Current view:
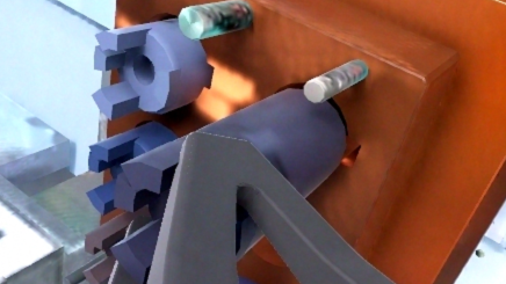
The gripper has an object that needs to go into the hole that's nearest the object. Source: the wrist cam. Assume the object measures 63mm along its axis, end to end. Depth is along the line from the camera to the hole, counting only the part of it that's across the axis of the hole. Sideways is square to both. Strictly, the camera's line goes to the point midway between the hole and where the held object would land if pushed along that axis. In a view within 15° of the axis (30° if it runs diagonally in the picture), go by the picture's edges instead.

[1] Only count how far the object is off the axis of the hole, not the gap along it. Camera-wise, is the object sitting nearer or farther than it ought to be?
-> nearer
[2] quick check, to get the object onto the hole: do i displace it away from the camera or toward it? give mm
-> away from the camera, 0.7 mm
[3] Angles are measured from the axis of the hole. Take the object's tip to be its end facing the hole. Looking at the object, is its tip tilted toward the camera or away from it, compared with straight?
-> away
